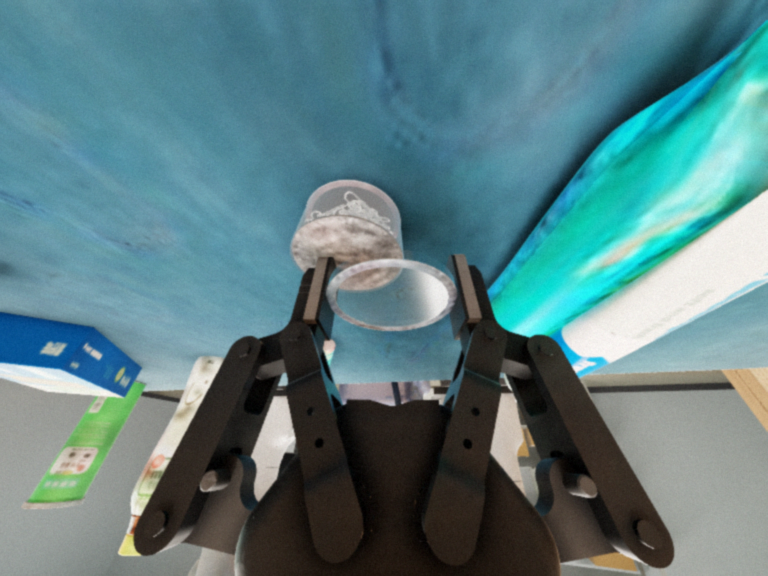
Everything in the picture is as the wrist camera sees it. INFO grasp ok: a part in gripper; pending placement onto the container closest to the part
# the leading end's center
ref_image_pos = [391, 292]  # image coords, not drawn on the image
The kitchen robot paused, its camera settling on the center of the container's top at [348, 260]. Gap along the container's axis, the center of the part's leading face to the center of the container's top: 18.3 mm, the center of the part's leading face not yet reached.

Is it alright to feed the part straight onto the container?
Not yet. Move the part 22.9 mm to the left. Then slide it straight on.

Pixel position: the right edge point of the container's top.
[403, 264]

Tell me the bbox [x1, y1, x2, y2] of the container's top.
[290, 214, 404, 291]

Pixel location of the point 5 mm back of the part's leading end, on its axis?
[391, 301]

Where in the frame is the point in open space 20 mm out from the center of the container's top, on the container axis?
[343, 291]

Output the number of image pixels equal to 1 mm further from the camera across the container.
1.3

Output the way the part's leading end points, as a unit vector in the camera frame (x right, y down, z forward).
[0.02, -0.82, 0.58]

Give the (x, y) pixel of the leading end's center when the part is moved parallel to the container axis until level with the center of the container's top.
[391, 264]

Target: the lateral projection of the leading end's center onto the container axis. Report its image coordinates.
[344, 288]

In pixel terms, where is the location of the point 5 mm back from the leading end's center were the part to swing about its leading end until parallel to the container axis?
[391, 301]
